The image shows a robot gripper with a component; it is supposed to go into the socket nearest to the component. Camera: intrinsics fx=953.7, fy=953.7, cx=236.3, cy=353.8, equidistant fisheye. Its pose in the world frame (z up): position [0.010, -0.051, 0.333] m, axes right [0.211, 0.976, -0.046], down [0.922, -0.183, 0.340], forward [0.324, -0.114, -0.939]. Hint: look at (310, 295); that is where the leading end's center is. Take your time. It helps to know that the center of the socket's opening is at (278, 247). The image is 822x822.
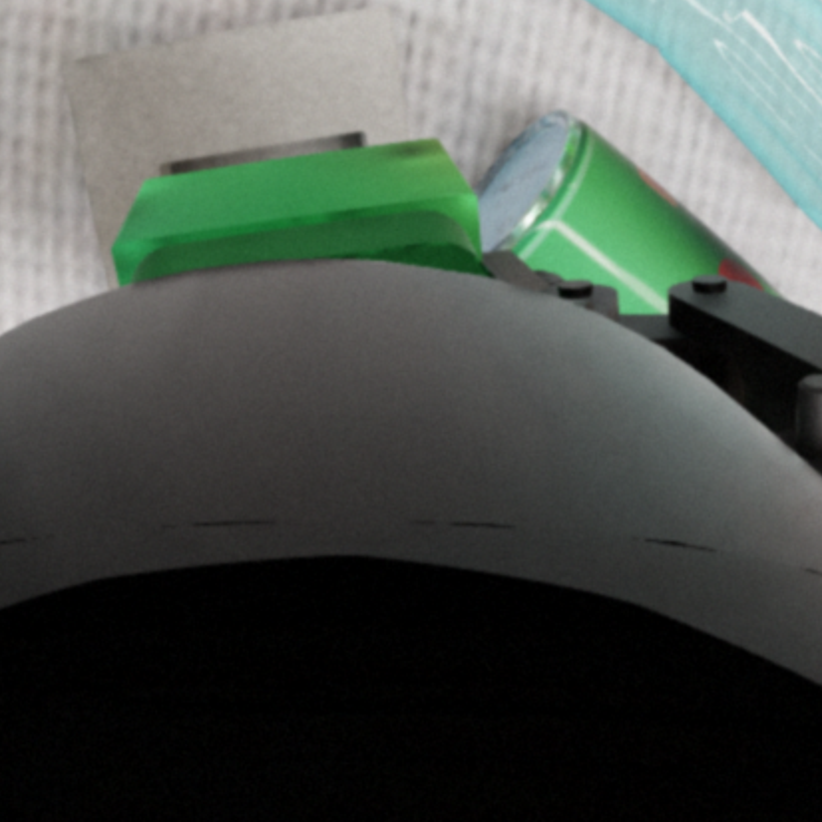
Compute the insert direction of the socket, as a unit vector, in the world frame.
[0.00, 0.00, -1.00]
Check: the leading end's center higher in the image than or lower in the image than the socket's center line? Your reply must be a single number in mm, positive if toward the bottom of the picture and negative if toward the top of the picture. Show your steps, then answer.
Leading end at (310, 295), socket at (278, 247)
Gap along the axis ≈ 88.3 mm
Pushed straight in, it lands at (302, 213)
Its miss has a component of 33.8 px toward the top of the picture
Scale that way ≈ 3.18 px/mm
Offset = 33.8 / 3.18 = 10.6 mm
Answer: -10.6
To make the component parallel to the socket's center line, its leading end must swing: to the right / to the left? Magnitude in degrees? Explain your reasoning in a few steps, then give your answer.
Leading end at (310, 295)
10 mm back along its center line: (312, 314)
If it were straight, that would be at (312, 308)
The difference has a component of 0.2 px to the right
At about 4.85 px/mm, that's 0.2 / 4.85 = 0.0 mm
Its rear end leans asin(0.0 / 10) = 0° that way
Answer: 0 degrees
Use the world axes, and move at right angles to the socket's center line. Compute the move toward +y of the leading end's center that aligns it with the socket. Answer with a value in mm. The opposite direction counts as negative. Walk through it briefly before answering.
Move to the right ≈ -7.2 mm, along [0.21, 0.98, 0.00]
Move toward the bottom of the picture ≈ 10.6 mm, along [0.98, -0.21, 0.00]
y: -7.2 × 0.98 + 10.6 × -0.21 = -9.3 mm
Answer: -9.3
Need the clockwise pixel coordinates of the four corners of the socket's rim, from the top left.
(158, 164), (365, 130), (392, 328), (196, 357)
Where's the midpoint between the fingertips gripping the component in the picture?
(311, 330)
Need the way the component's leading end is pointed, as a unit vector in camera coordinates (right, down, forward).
[0.04, -0.44, 0.90]
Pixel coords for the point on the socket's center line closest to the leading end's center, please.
(276, 341)
